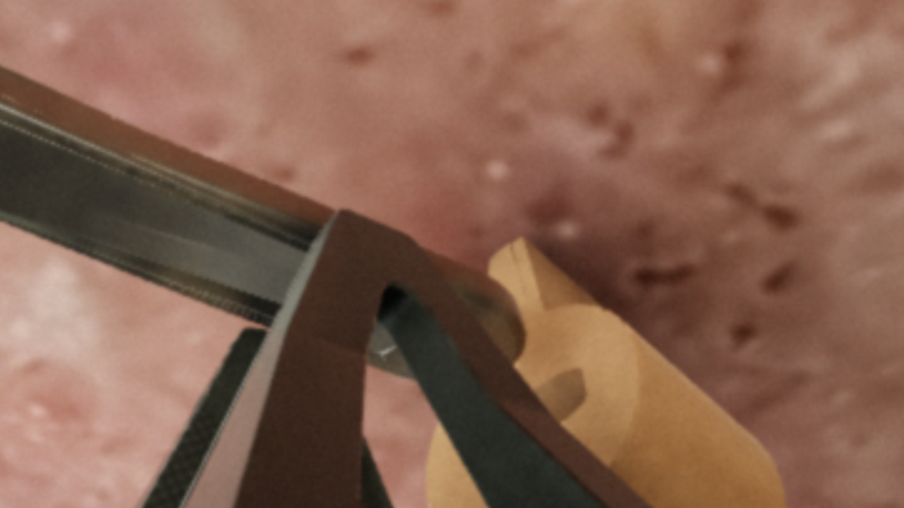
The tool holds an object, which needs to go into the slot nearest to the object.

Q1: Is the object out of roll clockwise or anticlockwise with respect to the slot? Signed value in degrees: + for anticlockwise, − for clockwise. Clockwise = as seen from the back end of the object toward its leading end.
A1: -1
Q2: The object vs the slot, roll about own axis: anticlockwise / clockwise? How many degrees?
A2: Clockwise, 1°
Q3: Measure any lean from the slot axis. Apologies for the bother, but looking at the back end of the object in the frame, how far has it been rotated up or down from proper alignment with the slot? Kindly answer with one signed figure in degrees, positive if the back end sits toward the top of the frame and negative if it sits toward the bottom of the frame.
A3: -14°
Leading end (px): [512, 354]
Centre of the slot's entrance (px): [524, 419]
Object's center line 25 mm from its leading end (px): [390, 304]
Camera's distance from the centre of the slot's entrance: 16.9 cm
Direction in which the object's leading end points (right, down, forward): [0.83, 0.38, 0.42]
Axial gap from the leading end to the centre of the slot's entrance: 8.8 mm
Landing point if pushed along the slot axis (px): [546, 382]
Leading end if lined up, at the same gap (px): [489, 392]
